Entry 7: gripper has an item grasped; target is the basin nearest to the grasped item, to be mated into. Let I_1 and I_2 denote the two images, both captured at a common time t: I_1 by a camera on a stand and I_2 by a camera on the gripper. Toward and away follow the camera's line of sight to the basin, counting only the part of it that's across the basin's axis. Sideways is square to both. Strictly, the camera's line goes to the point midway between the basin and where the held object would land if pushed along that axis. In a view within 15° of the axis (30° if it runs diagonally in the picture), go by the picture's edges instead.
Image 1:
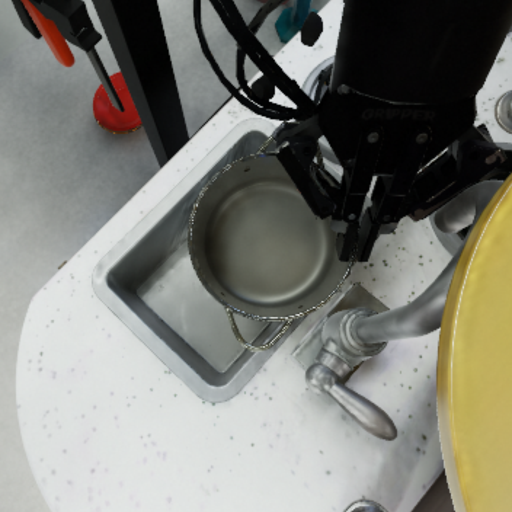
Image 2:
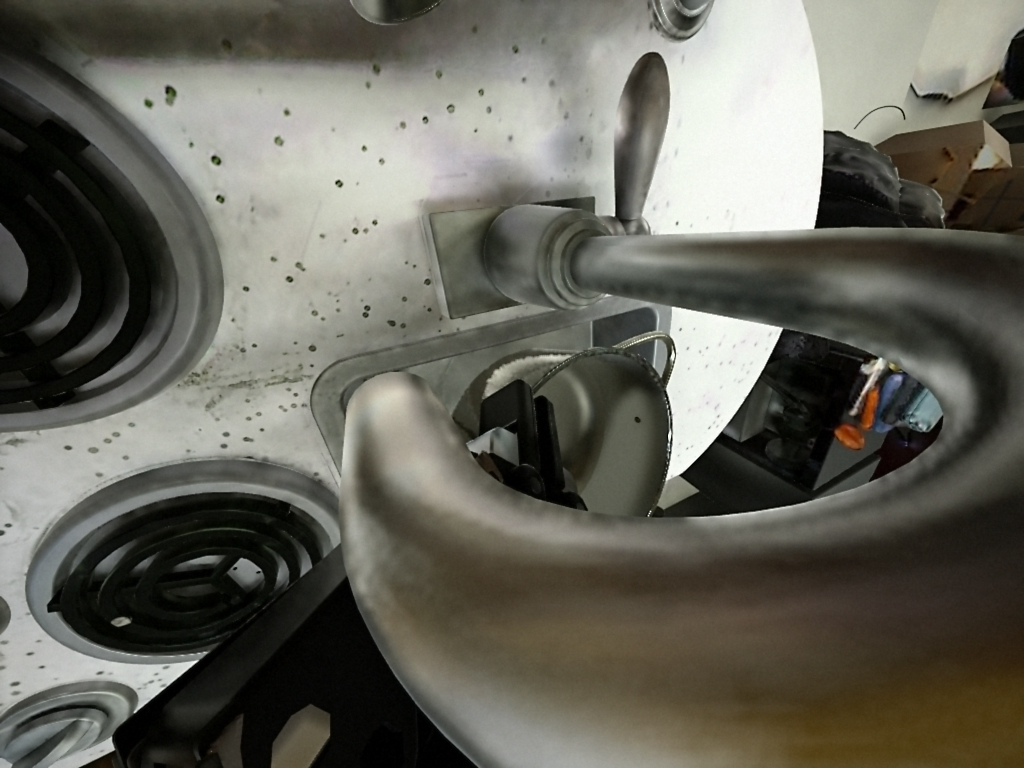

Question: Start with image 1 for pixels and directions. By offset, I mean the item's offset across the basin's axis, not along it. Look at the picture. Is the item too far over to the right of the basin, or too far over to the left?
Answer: right
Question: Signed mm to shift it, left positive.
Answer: 29 mm
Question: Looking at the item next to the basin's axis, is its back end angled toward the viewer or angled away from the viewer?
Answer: Toward
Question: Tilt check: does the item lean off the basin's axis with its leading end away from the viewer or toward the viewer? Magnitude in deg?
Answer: 14 degrees away
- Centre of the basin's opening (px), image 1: (236, 249)
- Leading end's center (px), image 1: (268, 243)
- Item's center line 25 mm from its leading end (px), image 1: (269, 241)
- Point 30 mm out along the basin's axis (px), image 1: (236, 240)
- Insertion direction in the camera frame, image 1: [0.06, 0.21, 0.98]
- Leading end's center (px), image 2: (522, 438)
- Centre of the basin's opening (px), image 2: (534, 438)
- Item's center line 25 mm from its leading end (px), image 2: (547, 453)
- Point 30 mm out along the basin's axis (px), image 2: (554, 461)
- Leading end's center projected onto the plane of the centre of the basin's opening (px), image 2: (508, 421)
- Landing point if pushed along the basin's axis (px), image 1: (266, 251)
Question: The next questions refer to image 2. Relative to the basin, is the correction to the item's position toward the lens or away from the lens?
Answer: Away from the lens
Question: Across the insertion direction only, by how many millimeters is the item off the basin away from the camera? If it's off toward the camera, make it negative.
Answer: -29 mm
